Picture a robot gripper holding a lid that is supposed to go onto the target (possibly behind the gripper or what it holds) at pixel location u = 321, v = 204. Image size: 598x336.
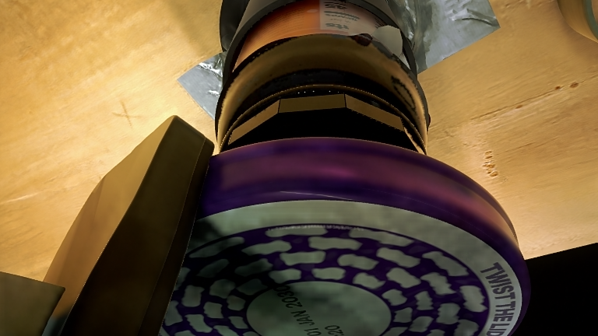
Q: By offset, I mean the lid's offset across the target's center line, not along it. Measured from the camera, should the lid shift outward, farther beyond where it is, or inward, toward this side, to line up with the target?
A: Outward
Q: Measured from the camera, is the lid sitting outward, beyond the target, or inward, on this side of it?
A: Inward
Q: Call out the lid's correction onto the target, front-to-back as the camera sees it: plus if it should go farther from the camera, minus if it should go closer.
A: +14.3 mm
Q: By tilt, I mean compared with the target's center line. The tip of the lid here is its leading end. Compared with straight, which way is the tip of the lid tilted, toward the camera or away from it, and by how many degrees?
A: Toward the camera, 6°
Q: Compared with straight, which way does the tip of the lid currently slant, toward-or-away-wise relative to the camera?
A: Toward the camera
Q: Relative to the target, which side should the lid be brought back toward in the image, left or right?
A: Right
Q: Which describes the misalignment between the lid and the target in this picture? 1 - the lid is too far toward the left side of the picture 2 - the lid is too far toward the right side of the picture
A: 1
